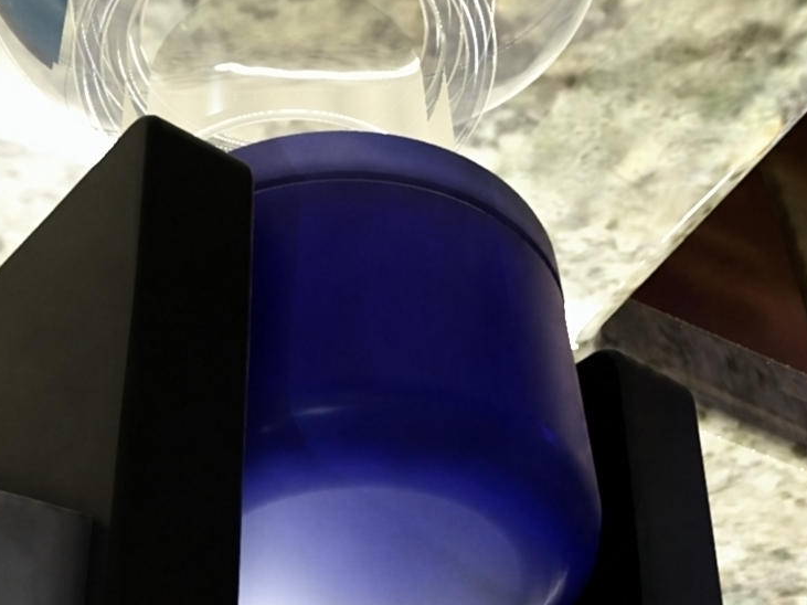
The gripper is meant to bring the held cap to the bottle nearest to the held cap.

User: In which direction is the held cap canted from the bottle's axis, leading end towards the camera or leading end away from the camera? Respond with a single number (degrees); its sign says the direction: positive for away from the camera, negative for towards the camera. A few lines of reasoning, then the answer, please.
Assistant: Leading end at [330, 303]
20 mm back along its center line: [348, 544]
If it were straight, that would be at [342, 543]
The difference has a component of 0.7 px away from the camera
At about 9.95 px/mm, that's 0.7 / 9.95 = 0.1 mm
Its rear end leans asin(0.1 / 20) = 0° that way
So: 0
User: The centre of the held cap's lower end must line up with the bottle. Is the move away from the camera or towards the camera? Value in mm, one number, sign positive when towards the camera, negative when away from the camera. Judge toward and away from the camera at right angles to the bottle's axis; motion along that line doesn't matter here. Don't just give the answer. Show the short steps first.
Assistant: Leading end at [330, 303], bottle at [290, 236]
Gap along the axis ≈ 8.9 mm
Pushed straight on, it lands at [325, 213]
Its miss has a component of 21.1 px towards the camera
Scale that way ≈ 10.22 px/mm
Offset = 21.1 / 10.22 = 2.1 mm
So: -2.1
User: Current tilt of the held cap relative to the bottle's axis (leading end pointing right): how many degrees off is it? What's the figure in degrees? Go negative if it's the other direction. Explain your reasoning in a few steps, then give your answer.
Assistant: Leading end at [330, 303]
20 mm back along its center line: [348, 544]
If it were straight, that would be at [342, 543]
The difference has a component of 5.4 px right
At about 16.82 px/mm, that's 5.4 / 16.82 = 0.3 mm
Its rear end leans asin(0.3 / 20) = 1° that way, so its leading end points left
So: -1
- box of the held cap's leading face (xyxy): [101, 126, 556, 447]
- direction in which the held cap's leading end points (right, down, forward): [-0.04, -0.74, 0.68]
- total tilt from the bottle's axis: 1 degree
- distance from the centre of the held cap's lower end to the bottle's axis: 3.3 mm
